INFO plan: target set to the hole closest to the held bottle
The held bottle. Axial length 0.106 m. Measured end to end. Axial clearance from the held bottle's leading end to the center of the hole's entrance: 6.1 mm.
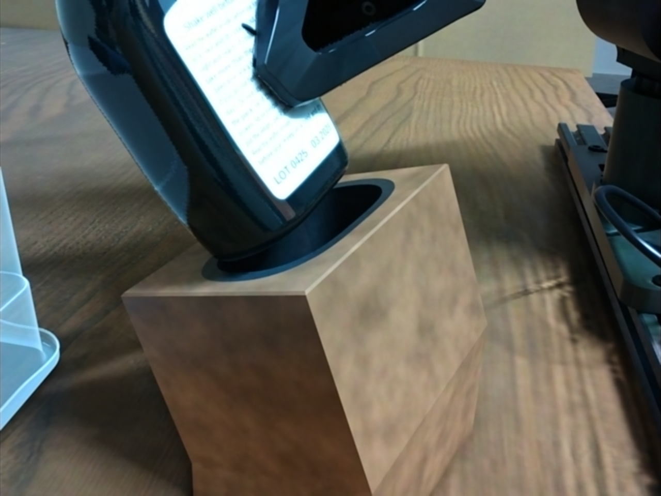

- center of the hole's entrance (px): (303, 224)
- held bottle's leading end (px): (288, 211)
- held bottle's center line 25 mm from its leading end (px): (236, 131)
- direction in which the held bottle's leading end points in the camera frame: [0.52, 0.80, 0.32]
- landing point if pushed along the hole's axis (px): (295, 232)
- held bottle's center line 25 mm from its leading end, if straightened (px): (259, 121)
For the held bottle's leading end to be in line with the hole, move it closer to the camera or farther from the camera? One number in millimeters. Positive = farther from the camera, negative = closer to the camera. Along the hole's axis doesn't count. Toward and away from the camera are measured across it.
4.9
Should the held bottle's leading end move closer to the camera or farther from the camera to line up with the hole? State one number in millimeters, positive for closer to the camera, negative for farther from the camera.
-4.9
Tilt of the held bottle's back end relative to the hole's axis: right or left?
left
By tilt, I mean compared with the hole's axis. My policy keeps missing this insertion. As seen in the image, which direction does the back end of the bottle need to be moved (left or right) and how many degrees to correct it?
Right, 15 degrees
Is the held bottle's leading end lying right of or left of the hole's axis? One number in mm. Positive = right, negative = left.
-2.6
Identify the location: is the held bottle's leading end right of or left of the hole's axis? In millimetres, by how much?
2.6 mm left
